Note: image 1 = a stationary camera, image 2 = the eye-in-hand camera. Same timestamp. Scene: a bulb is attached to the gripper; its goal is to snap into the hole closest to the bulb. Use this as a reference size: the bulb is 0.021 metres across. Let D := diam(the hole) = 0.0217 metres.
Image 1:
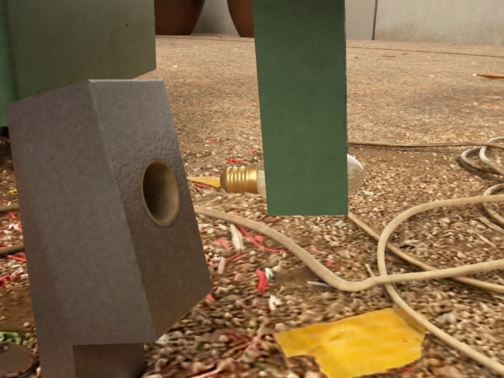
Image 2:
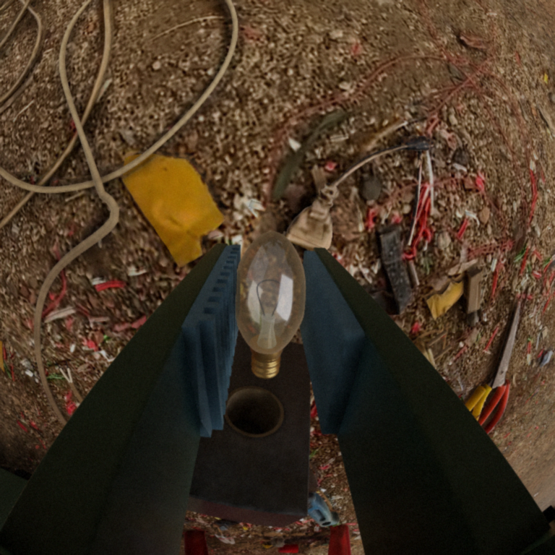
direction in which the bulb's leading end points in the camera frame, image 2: [-0.07, 0.92, 0.37]
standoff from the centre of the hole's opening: 24.0 mm
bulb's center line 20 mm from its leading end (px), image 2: [267, 325]
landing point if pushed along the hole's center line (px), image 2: [253, 410]
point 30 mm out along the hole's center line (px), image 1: [236, 178]
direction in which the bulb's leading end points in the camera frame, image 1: [-0.98, 0.04, 0.22]
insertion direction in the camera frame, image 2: [-0.22, 0.84, 0.50]
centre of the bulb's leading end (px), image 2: [264, 375]
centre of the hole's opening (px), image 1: [161, 191]
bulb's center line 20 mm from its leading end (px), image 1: [279, 178]
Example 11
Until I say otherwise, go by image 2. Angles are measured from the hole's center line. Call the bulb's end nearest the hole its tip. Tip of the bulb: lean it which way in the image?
Left
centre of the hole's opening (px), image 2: [253, 410]
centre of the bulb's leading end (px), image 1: [220, 180]
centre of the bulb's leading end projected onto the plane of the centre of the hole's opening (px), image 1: [161, 191]
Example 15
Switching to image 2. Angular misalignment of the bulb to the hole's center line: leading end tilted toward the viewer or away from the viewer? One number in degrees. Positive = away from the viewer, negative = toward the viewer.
-7.1
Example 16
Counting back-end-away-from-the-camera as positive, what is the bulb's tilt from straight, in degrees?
7.1 degrees
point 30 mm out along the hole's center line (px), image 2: [268, 363]
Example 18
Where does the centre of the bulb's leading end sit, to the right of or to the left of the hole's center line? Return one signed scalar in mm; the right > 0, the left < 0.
-0.1
